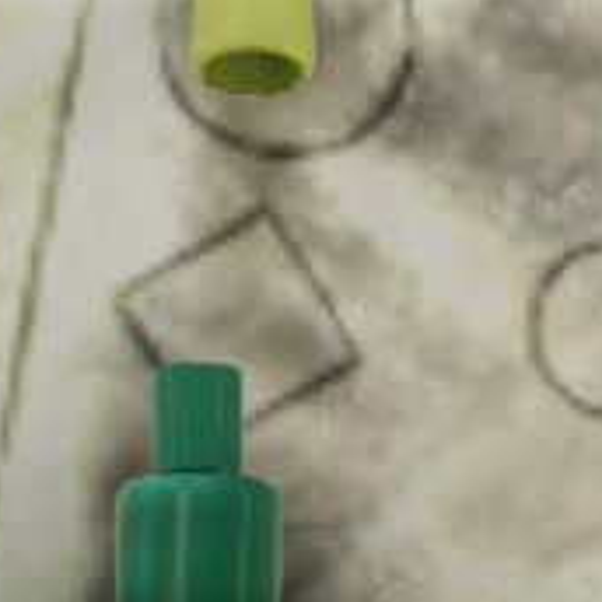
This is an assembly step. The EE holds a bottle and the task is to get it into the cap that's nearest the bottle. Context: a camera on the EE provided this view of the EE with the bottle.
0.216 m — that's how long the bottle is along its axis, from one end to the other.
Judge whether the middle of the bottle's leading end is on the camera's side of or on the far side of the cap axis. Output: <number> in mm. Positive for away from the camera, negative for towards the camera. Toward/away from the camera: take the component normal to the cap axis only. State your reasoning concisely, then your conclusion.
Leading end at (198, 373), cap at (252, 73)
Gap along the axis ≈ 28.5 mm
Pushed straight in, it lands at (200, 79)
Its miss has a component of 7.3 px away from the camera
Scale that way ≈ 4.58 px/mm
Offset = 7.3 / 4.58 = 1.6 mm
Answer: 1.6
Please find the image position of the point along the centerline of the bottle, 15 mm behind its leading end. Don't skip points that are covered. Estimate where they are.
(198, 528)
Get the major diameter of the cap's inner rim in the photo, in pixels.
101 px
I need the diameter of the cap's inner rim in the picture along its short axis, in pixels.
44 px
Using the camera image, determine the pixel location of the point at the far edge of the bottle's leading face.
(199, 383)
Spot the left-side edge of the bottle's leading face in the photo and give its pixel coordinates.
(153, 372)
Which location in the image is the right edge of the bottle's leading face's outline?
(243, 373)
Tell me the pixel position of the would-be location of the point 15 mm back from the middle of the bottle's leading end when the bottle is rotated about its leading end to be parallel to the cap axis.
(197, 528)
